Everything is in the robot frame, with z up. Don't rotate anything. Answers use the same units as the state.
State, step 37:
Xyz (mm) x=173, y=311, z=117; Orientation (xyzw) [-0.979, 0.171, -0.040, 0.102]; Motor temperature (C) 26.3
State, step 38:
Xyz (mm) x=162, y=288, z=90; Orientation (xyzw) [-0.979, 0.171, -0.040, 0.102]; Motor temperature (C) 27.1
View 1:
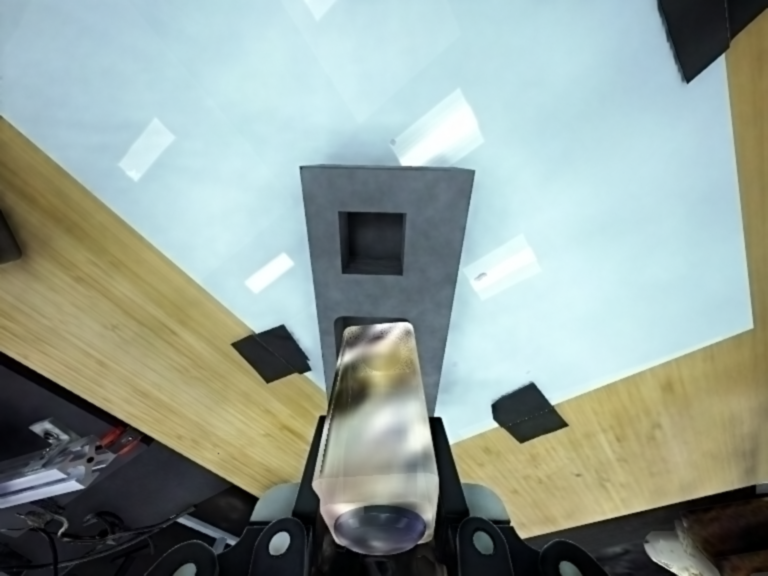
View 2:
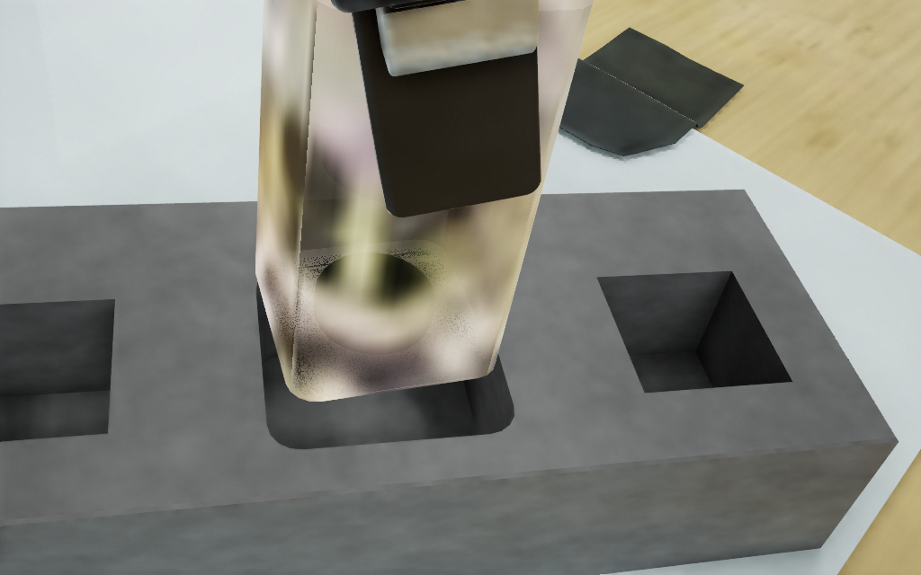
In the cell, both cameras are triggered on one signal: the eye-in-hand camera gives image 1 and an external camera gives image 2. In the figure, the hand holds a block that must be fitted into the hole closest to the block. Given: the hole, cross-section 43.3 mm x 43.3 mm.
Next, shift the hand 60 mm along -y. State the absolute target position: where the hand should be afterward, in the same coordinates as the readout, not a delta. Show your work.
Now at x=162, y=288, z=90
Move by x=0, y=-60, z=0
x: 162 + 0 = 162
y: 288 - 60 = 228
z: 90 + 0 = 90
Final answer: x=162, y=228, z=90

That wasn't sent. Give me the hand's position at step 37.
x=173, y=311, z=117

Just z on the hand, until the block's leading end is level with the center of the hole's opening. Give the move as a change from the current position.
x=0, y=0, z=-2
